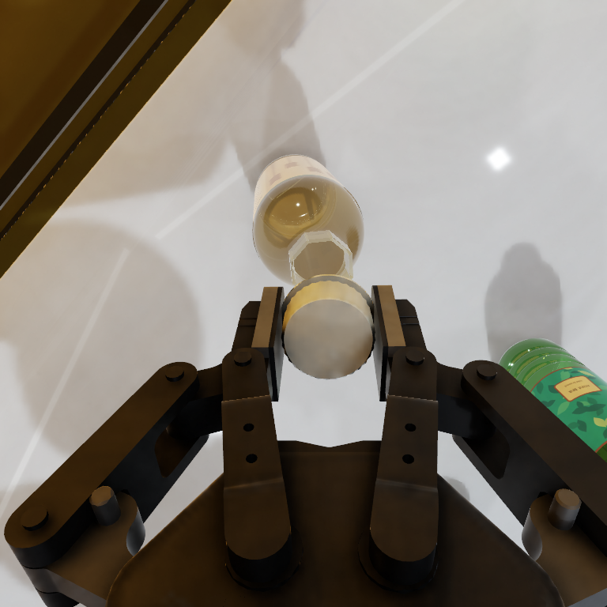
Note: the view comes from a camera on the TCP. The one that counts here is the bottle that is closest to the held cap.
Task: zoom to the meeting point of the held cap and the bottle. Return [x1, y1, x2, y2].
[220, 200, 400, 380]
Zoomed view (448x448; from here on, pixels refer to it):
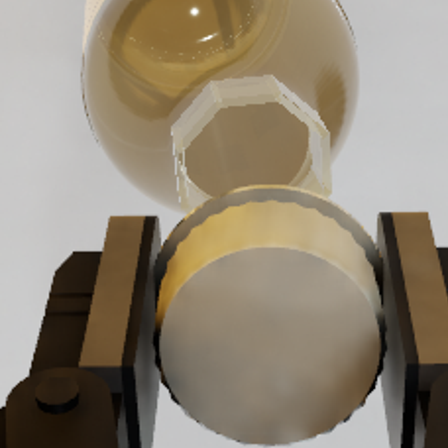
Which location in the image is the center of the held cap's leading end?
(268, 297)
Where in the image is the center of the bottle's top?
(254, 170)
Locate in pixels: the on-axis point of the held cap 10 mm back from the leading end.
(269, 328)
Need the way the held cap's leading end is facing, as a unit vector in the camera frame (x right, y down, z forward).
[0.04, -0.38, 0.92]
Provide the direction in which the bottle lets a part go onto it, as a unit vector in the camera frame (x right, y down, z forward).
[-0.08, -0.36, 0.93]
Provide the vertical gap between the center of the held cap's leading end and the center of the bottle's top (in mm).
32
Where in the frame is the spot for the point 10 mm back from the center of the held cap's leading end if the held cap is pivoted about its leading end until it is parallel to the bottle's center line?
(278, 326)
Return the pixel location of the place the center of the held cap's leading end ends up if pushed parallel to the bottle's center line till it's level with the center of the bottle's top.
(244, 219)
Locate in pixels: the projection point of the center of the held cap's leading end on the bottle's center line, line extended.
(280, 241)
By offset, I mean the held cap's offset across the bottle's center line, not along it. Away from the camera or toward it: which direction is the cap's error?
Away from the camera.
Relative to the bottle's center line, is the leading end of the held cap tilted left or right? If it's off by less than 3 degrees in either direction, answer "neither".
Right
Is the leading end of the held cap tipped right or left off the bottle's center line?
Right
